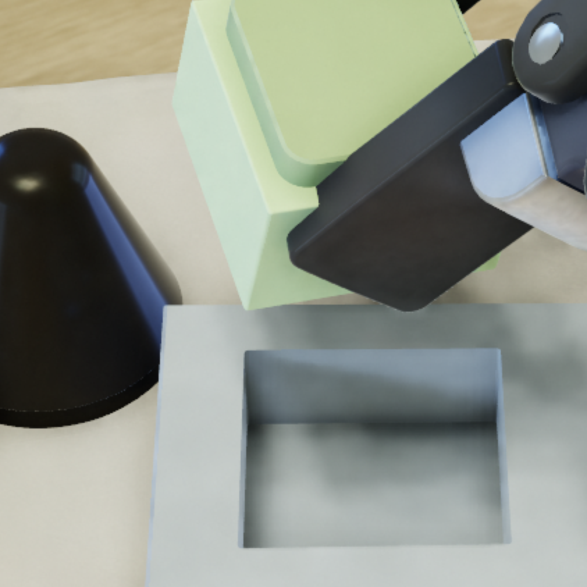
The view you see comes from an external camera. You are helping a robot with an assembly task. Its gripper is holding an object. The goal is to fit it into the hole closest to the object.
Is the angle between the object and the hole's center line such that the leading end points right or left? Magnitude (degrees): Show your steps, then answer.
Leading end at (333, 185)
20 mm back along its center line: (360, 82)
If it were straight, that would be at (332, 60)
The difference has a component of 28.6 px right
At about 8.62 px/mm, that's 28.6 / 8.62 = 3.3 mm
Its top leans asin(3.3 / 20) = 9° that way, so its leading end points left
Answer: 9 deg left
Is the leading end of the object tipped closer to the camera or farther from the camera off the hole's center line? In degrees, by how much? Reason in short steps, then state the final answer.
Leading end at (333, 185)
20 mm back along its center line: (360, 82)
If it were straight, that would be at (332, 60)
The difference has a component of 17.6 px closer to the camera
At about 5.59 px/mm, that's 17.6 / 5.59 = 3.1 mm
Its top leans asin(3.1 / 20) = 9° that way, so its leading end points farther from the camera
Answer: 9 deg farther
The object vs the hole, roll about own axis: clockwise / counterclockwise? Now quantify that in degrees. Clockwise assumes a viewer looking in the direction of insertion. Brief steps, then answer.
Across its leading end, its midline runs from (206, 204) to (454, 167)
Matched to the hole, that would run from (201, 171) to (461, 200)
So it's rolled about 18° counterclockwise
Answer: 18 deg counterclockwise
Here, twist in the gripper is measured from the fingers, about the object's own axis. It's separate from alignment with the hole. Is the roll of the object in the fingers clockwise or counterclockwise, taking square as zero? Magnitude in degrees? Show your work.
Across its leading end, its midline runs from (206, 204) to (454, 167)
Square in the fingers, that would run from (202, 187) to (459, 183)
So it's rolled about 9° counterclockwise
Answer: 9 deg counterclockwise
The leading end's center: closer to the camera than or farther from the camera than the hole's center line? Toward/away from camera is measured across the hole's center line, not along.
farther
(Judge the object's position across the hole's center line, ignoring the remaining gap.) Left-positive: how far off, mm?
5.1 mm
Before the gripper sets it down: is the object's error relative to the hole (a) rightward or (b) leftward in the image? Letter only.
b
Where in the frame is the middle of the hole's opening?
(374, 444)
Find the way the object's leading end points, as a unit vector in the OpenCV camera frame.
[-0.25, 0.60, 0.76]
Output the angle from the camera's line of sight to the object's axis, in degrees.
39
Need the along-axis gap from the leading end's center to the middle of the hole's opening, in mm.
32.2
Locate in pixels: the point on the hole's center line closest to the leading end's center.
(375, 263)
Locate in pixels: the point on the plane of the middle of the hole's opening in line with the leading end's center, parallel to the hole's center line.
(334, 367)
